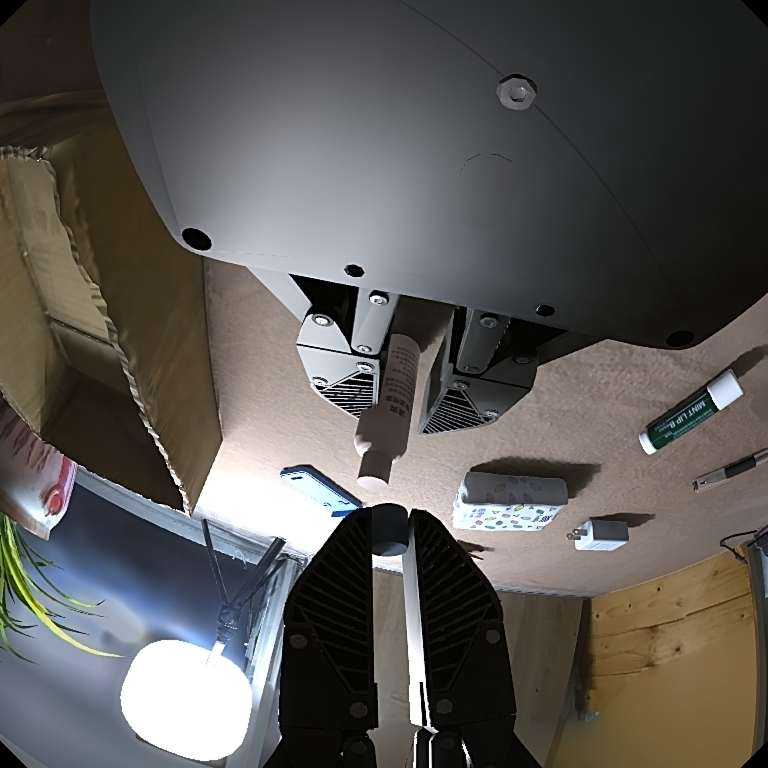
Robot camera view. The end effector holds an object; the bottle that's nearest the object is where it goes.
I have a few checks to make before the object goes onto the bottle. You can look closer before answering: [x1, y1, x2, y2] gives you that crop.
[340, 440, 460, 560]
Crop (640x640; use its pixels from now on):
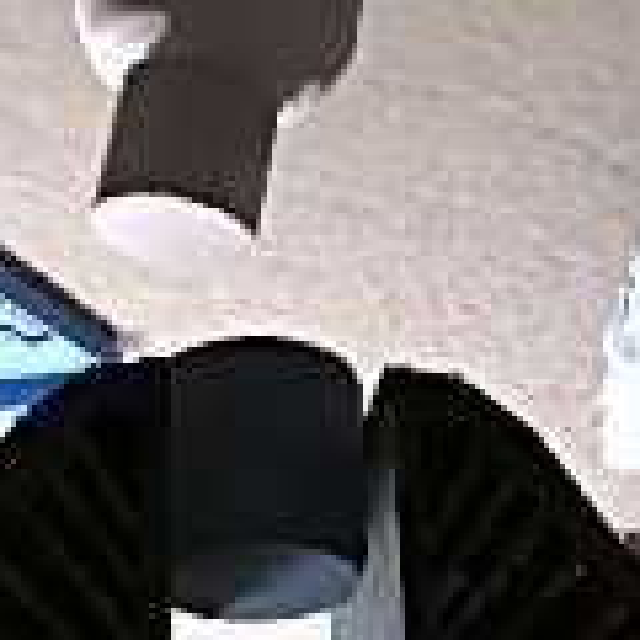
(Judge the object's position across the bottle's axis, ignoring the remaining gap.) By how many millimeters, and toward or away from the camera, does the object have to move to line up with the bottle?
5 mm toward the camera.
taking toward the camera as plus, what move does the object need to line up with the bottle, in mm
+5 mm
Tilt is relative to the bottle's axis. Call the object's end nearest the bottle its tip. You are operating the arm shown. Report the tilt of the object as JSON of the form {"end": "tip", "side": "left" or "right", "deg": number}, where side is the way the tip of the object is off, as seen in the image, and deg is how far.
{"end": "tip", "side": "left", "deg": 10}
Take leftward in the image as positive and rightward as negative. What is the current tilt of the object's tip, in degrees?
10°
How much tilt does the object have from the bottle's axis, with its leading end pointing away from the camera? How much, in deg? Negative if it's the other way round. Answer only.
9
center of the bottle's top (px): [172, 234]
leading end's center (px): [251, 386]
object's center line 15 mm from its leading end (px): [258, 584]
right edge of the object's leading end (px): [361, 388]
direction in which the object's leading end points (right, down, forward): [-0.03, -0.65, 0.76]
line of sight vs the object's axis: 61°
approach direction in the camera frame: [0.16, -0.74, 0.66]
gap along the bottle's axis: 8 mm
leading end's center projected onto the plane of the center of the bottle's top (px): [269, 281]
